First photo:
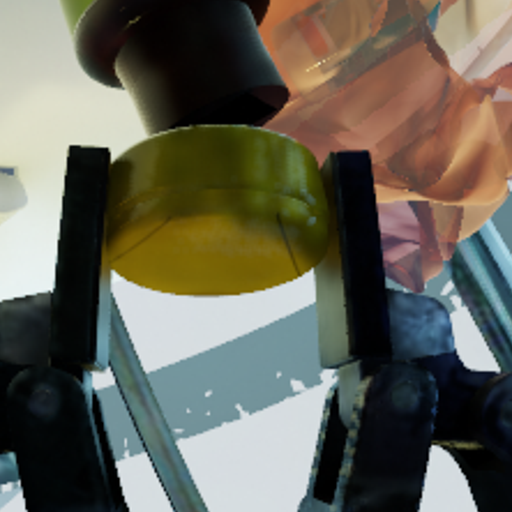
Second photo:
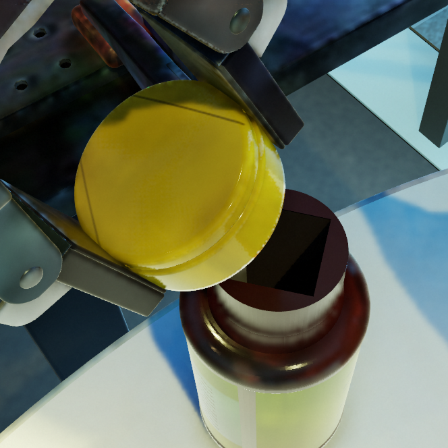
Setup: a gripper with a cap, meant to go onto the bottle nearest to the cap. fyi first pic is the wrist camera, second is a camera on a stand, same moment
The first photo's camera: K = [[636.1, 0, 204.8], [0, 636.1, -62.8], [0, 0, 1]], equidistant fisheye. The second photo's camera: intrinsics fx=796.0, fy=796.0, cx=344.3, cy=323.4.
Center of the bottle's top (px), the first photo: (222, 125)
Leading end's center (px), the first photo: (213, 184)
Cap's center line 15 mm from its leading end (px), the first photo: (216, 256)
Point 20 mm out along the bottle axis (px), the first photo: (261, 205)
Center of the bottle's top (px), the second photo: (278, 247)
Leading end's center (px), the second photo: (198, 201)
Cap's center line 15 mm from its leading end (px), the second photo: (160, 169)
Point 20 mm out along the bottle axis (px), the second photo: (279, 198)
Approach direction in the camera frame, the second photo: [-0.09, 0.42, 0.90]
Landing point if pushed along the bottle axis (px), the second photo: (202, 238)
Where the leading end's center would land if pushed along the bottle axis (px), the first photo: (182, 116)
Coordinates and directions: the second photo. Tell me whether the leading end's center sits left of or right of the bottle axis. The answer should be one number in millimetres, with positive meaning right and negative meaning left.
-17.0
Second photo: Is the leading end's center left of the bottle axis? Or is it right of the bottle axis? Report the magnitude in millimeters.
Left, 17.0 mm
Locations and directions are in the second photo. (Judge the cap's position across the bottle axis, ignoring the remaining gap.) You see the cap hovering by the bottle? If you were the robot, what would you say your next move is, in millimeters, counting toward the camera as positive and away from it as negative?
+3.1 mm
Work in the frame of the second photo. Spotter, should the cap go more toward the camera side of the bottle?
Yes
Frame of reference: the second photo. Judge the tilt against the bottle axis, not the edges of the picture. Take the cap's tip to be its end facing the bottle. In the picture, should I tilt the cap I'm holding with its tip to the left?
Yes
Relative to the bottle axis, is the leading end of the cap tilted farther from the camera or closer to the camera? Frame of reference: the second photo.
Farther
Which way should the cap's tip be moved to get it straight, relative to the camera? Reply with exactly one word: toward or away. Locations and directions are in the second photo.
toward
